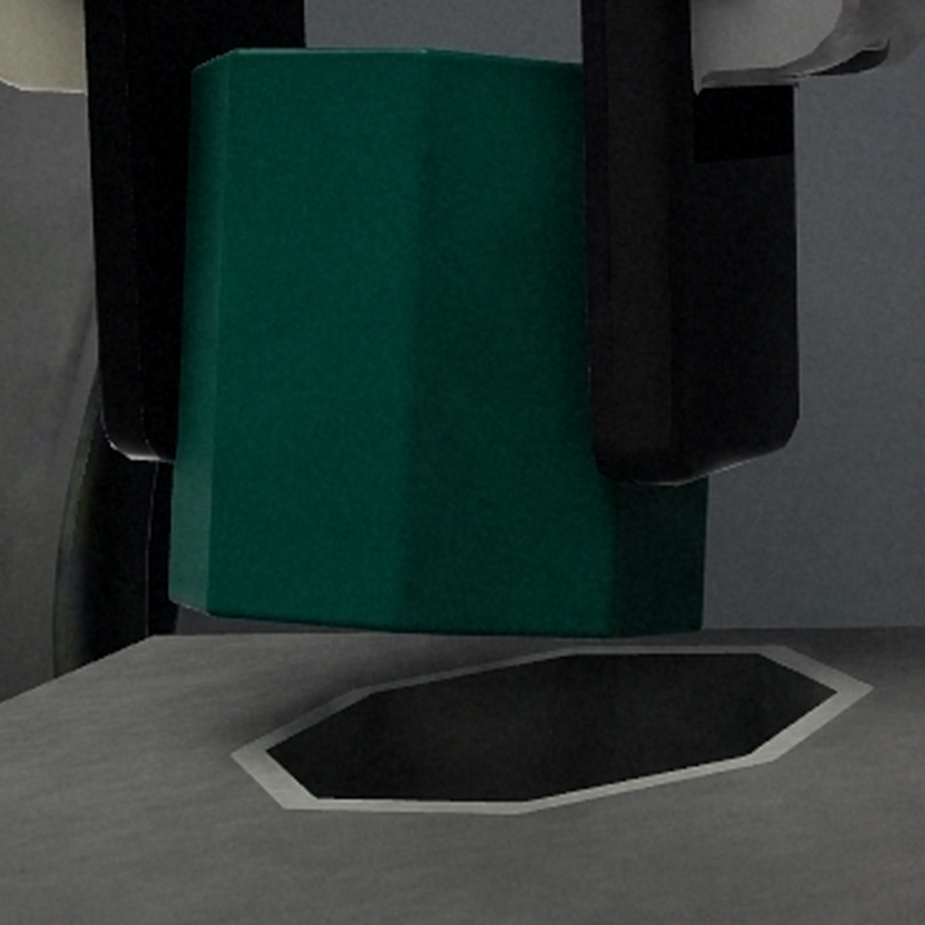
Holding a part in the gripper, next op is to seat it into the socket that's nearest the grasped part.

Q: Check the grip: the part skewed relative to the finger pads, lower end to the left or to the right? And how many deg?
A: left, 1 degree

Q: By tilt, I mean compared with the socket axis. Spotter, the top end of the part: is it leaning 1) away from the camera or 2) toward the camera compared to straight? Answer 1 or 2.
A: 1

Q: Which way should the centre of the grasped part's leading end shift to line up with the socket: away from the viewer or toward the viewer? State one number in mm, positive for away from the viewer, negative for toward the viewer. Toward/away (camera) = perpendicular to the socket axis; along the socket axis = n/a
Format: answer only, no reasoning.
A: -7

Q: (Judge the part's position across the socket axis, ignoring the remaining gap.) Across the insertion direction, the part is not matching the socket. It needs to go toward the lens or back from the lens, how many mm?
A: Toward the lens, 7 mm.

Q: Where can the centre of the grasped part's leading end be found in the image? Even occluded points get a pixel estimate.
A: [432, 617]

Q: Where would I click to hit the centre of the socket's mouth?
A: [549, 721]

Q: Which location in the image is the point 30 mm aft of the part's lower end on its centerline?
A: [454, 212]

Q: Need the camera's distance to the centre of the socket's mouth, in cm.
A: 22.7 cm

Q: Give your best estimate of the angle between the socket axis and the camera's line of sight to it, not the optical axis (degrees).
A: 76 degrees

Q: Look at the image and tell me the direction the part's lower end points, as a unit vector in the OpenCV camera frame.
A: [-0.05, 1.00, -0.01]

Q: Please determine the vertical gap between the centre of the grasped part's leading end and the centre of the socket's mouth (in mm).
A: 7 mm

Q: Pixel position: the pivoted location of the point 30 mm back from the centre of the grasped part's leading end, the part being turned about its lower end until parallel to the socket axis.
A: [379, 215]

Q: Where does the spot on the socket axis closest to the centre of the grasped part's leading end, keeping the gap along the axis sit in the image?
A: [537, 624]

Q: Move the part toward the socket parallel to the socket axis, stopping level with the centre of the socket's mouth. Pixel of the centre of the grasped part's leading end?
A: [445, 711]
